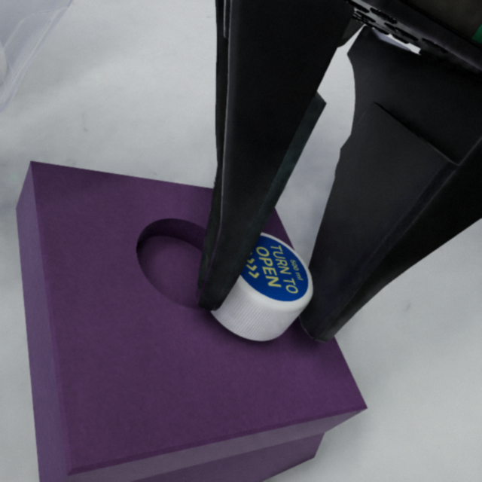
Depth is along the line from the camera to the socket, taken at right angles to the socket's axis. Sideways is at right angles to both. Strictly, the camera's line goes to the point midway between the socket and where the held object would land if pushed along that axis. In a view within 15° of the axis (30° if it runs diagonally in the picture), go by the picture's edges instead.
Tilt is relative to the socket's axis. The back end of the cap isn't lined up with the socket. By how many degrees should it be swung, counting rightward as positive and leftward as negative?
+5.1°
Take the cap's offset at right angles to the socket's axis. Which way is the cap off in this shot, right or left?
It's off to the right.
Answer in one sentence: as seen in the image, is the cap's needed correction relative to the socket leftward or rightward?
Its needed correction is leftward.
